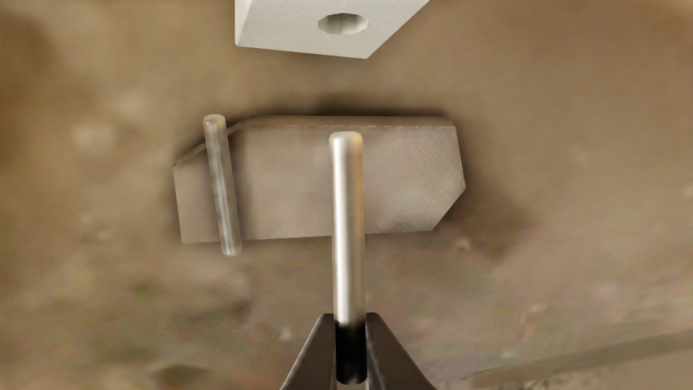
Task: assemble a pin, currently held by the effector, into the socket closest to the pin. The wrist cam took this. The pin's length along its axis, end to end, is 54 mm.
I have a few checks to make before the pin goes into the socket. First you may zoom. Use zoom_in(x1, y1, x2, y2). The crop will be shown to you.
zoom_in(190, 0, 510, 320)
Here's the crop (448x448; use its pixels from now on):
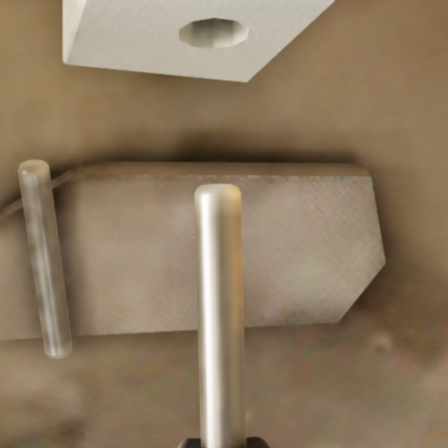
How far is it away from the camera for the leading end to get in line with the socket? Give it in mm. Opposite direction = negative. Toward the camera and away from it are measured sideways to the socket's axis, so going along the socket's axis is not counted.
-1.8
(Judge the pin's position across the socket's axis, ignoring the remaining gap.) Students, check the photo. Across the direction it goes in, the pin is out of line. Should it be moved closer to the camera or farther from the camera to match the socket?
Closer
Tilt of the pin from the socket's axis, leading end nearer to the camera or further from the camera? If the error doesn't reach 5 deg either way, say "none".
Nearer
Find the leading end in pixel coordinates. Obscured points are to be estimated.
(217, 184)
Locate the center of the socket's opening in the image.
(213, 34)
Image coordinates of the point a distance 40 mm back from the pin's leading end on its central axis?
(223, 444)
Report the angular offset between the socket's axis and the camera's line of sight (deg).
67 deg
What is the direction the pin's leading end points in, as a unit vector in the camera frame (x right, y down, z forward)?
[-0.02, -1.00, -0.06]
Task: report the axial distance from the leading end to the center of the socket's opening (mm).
22.8 mm
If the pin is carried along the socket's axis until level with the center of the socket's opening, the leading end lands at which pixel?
(213, 39)
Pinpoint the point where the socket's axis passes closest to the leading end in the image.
(217, 182)
